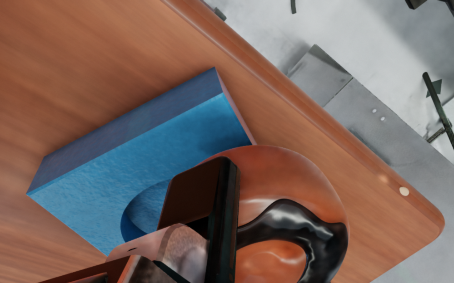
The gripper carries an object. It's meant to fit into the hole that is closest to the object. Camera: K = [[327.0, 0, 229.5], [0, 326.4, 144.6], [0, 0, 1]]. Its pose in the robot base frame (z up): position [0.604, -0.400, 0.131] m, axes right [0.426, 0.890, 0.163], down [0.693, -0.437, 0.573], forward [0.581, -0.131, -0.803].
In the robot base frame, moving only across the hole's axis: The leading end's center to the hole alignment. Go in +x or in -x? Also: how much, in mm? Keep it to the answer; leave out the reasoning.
20 mm +x
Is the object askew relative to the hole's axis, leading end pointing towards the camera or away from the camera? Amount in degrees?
2° away
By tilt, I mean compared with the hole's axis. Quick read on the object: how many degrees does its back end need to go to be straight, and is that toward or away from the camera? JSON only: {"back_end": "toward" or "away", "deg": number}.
{"back_end": "away", "deg": 2}
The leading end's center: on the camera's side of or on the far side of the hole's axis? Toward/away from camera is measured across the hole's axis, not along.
Camera's side
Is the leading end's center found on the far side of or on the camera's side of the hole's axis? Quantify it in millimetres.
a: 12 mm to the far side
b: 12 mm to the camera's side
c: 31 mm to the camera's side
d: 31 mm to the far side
c
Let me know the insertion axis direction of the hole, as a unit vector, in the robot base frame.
[0.00, 0.00, -1.00]
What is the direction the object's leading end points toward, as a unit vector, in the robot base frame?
[0.04, 0.01, -1.00]
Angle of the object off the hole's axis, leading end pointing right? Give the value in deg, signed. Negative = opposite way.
1
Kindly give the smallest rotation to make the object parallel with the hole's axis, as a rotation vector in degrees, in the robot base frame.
[0, 2, 0]
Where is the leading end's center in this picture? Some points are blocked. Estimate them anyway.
(248, 209)
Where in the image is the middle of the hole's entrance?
(188, 225)
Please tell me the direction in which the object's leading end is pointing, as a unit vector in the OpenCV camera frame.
[-0.14, -0.55, 0.82]
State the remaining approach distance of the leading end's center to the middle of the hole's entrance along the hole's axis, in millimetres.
24 mm
